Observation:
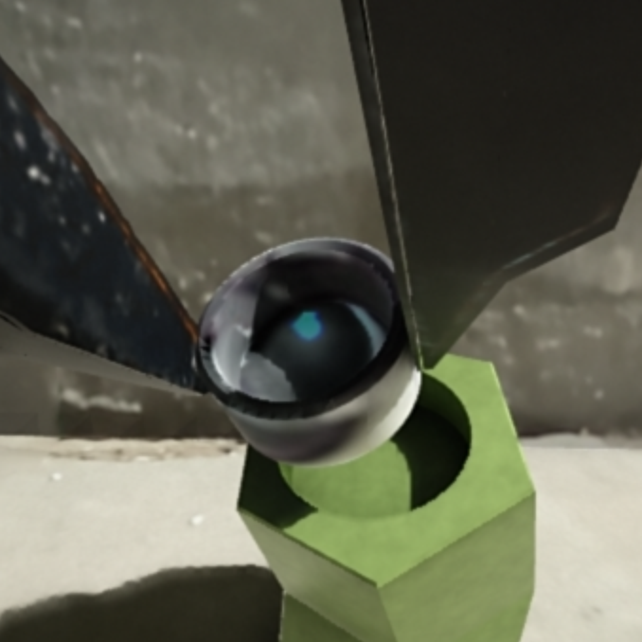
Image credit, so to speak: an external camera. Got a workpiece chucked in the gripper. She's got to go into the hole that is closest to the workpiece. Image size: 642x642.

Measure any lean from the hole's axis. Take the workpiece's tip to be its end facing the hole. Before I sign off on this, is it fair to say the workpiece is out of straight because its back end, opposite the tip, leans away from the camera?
No
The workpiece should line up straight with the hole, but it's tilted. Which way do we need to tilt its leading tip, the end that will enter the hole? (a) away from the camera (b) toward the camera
b
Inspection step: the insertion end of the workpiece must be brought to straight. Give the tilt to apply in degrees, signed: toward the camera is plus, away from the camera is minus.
13°
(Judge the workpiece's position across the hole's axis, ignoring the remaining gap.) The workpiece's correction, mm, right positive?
4.6 mm
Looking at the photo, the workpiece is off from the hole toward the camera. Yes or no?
No
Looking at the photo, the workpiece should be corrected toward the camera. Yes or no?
Yes
